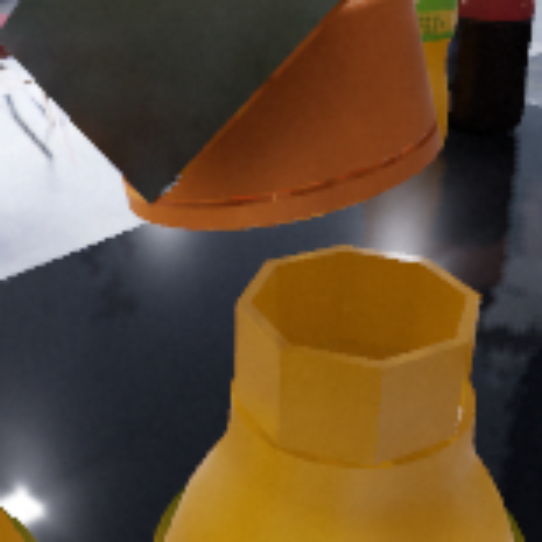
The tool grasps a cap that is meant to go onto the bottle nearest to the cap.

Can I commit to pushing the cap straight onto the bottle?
Not yet. Swing the cap's top 14° right and 5° closer to the camera, pivoting on its leading end. Shift the cap 8.8 mm right and 1.8 mm farther from the camera. Then slide it straight on.
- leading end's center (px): [284, 172]
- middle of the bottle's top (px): [360, 300]
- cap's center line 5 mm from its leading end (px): [274, 126]
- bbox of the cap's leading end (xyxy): [129, 123, 441, 234]
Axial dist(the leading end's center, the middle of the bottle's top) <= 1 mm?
no
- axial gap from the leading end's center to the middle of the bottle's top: 15.7 mm
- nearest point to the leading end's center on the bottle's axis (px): [369, 170]
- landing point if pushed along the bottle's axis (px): [279, 304]
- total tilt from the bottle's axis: 15°
